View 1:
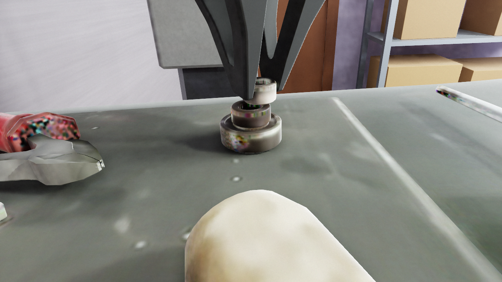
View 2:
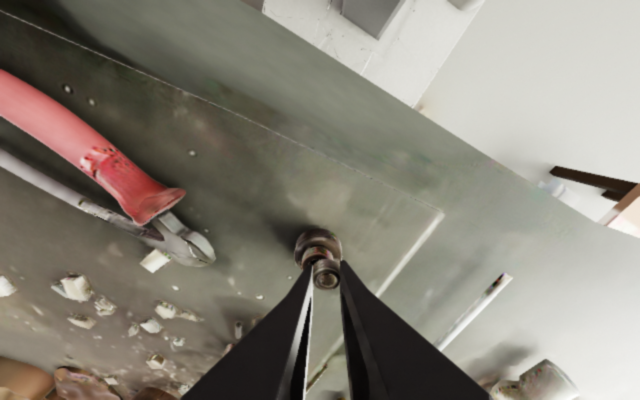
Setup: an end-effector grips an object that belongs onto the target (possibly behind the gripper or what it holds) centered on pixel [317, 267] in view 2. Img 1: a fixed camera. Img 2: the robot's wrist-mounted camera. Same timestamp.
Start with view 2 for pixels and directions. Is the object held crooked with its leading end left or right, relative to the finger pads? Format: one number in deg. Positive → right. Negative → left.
0

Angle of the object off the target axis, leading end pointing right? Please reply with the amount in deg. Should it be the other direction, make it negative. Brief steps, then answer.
Leading end at (326, 268)
10 mm back along its center line: (326, 282)
If it were straight, that would be at (326, 282)
The difference has a component of 0.2 px right
At about 1.88 px/mm, that's 0.2 / 1.88 = 0.1 mm
Its back end leans asin(0.1 / 10) = 1° that way, so its leading end points left
Answer: -1
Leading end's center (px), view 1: (259, 99)
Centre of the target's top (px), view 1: (250, 105)
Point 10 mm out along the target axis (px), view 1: (249, 84)
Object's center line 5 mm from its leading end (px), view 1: (259, 89)
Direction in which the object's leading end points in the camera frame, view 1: [0.03, 0.88, 0.48]
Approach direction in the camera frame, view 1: [0.05, 0.89, 0.46]
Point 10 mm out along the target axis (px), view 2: (316, 280)
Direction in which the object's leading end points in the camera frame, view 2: [0.02, -0.41, 0.91]
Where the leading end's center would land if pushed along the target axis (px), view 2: (326, 267)
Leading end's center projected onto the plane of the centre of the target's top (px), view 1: (259, 102)
